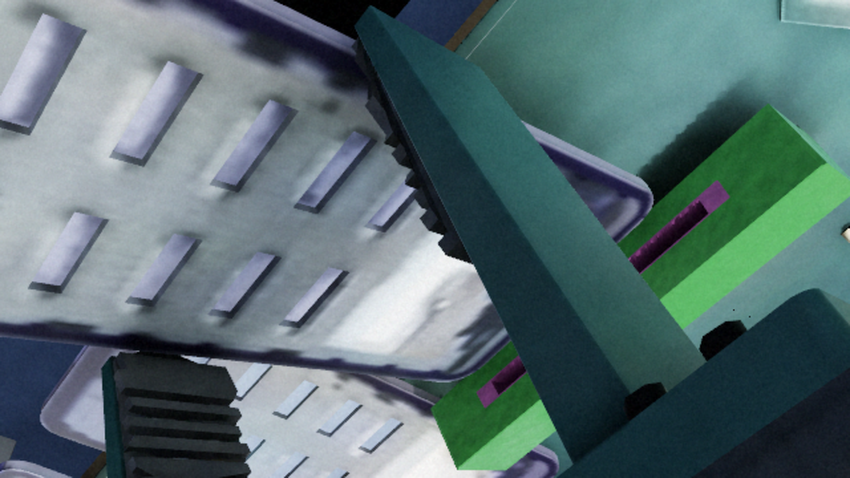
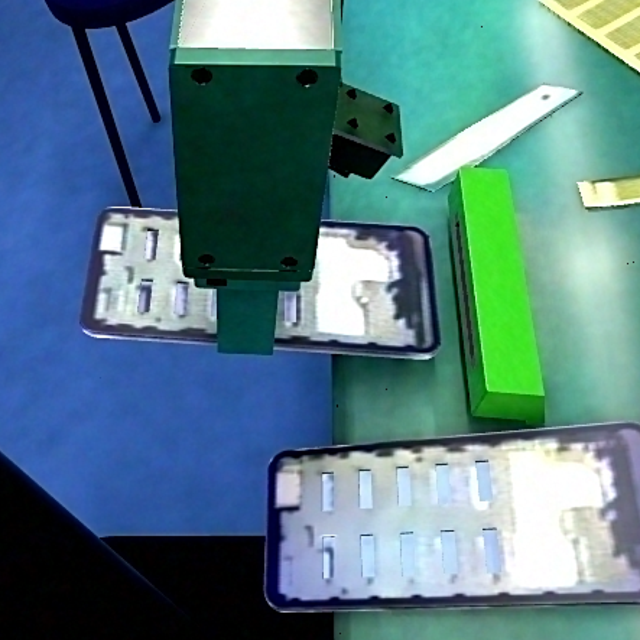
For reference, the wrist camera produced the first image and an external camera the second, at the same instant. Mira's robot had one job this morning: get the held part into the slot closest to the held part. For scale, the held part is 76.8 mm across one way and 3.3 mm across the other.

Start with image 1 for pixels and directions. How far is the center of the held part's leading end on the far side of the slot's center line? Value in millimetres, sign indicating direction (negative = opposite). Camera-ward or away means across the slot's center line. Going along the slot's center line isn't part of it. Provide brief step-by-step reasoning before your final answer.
Image 1: leading end at (554, 294), slot at (590, 304)
Image 2: leading end at (435, 290), slot at (464, 286)
Let g be the gap along the axis, d the offset away from image 1's camera, and s the offset downward in image 1
s ≈ -0.1 mm
In image 1 it looks 9.5 mm out along the axis: 0.55 g + 0.83 d = 9.5
In image 2 it looks 12.6 mm out along the axis: 0.96 g + 0.06 d - 0.27 s = 12.6
Solving: g = 12.9 mm, d = 2.9 mm
So: 2.9

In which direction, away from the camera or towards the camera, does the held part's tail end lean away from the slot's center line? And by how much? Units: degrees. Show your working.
If it were straight, the held part would be seen about 36° from end-on
It's seen about 37° from end-on
Its tail end leans 37 - 36 = 1° away from the camera, so its leading end points towards the camera
So: away, 1°

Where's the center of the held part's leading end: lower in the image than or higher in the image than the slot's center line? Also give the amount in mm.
higher, 0.1 mm
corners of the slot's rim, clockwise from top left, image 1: (490, 381), (697, 199), (708, 213), (498, 395)
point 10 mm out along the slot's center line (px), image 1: (569, 298)
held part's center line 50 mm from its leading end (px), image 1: (417, 260)
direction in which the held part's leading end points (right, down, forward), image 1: [0.70, 0.20, 0.69]
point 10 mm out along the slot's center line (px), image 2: (442, 284)
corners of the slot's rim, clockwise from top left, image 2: (458, 220), (474, 353), (470, 359), (455, 226)
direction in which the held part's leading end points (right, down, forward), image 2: [1.00, 0.07, -0.03]
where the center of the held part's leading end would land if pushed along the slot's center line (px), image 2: (463, 292)
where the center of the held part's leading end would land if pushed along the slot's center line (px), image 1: (582, 301)
